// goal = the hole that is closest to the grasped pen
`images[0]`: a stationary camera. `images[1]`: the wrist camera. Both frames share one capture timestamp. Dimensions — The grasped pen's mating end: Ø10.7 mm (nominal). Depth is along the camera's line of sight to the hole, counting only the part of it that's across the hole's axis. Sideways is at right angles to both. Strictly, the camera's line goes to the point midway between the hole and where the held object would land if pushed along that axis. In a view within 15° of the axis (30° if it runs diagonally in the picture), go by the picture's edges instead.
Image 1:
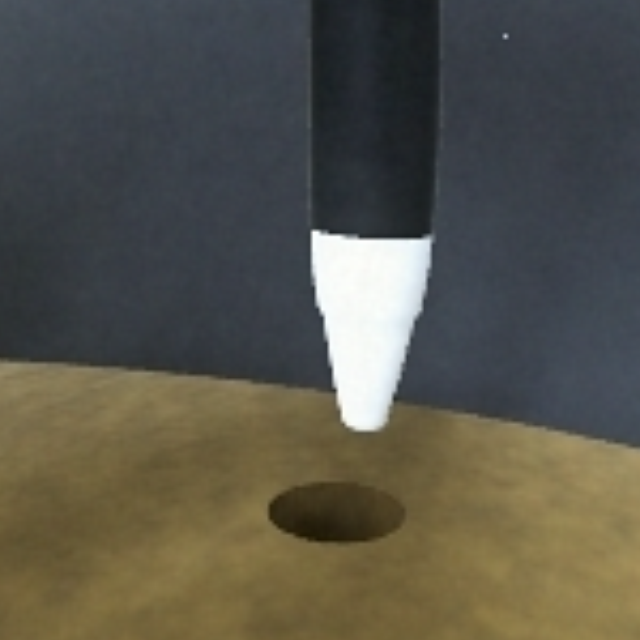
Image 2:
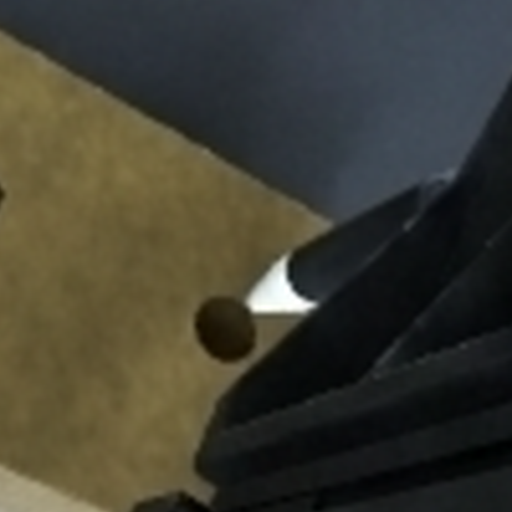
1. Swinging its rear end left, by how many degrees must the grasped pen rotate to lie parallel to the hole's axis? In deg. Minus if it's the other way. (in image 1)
1.1
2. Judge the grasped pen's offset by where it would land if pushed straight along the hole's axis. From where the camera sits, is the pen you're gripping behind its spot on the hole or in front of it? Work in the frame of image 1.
Behind
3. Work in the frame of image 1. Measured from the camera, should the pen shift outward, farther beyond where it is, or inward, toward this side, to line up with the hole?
Inward
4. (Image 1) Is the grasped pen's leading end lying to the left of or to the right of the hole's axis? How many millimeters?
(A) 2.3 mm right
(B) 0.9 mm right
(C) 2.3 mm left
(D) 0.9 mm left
A
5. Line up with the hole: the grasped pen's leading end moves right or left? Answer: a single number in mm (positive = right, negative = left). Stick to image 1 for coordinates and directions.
-2.3
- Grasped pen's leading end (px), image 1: (363, 424)
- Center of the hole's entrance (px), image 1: (336, 510)
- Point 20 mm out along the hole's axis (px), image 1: (339, 300)
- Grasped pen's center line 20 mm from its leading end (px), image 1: (372, 210)
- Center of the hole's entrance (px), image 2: (225, 329)
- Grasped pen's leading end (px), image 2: (256, 302)
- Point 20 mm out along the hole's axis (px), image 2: (280, 300)
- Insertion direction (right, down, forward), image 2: [-0.57, 0.27, 0.78]
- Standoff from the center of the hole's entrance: 7.4 mm
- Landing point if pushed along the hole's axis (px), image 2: (236, 313)
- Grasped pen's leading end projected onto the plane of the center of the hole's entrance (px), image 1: (361, 496)
